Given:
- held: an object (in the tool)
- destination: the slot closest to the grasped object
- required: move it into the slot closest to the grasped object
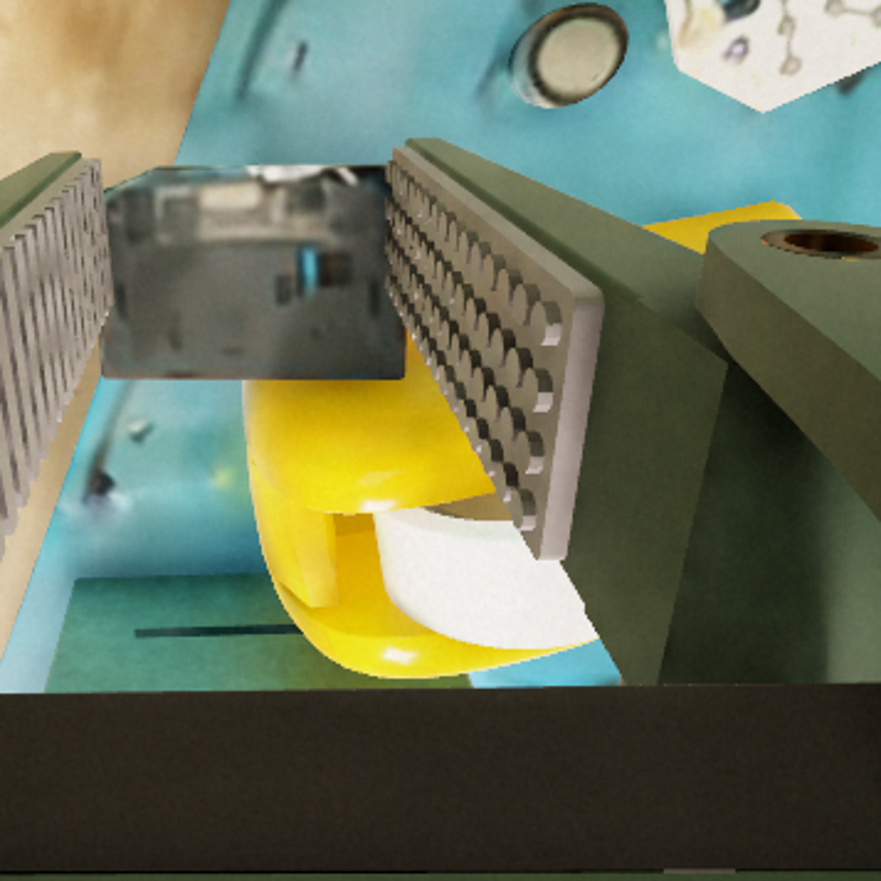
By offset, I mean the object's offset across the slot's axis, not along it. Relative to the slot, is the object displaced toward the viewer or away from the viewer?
Toward the viewer

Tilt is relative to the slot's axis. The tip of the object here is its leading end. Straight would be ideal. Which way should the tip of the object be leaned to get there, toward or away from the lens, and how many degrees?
Away from the lens, 6°
